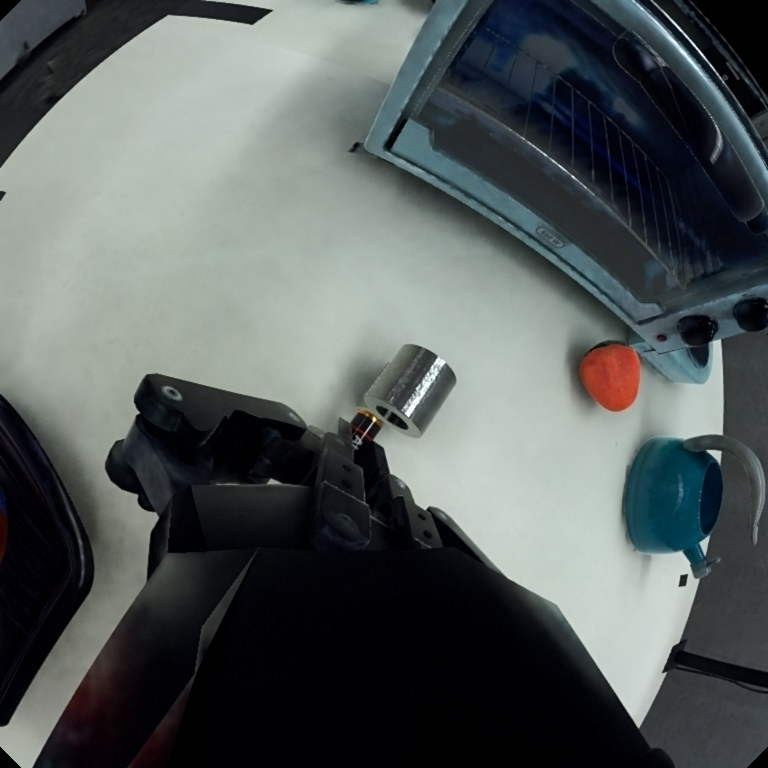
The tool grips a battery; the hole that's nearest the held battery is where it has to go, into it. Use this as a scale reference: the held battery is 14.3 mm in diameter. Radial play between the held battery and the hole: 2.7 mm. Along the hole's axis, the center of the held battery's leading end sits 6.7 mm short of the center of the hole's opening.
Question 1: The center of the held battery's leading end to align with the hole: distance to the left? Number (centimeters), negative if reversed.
-0.84

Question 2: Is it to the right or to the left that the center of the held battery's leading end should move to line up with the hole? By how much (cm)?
Right, 0.84 cm

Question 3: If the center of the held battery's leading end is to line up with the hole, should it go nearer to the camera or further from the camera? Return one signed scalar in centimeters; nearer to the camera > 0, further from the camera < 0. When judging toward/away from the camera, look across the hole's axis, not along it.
-0.44
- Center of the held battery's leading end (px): [371, 417]
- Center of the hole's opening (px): [392, 418]
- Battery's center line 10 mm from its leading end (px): [359, 433]
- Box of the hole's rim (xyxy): [375, 405, 408, 429]
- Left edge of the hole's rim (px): [375, 406]
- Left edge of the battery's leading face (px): [359, 408]
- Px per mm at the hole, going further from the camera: 0.5
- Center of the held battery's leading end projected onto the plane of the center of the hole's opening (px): [379, 406]
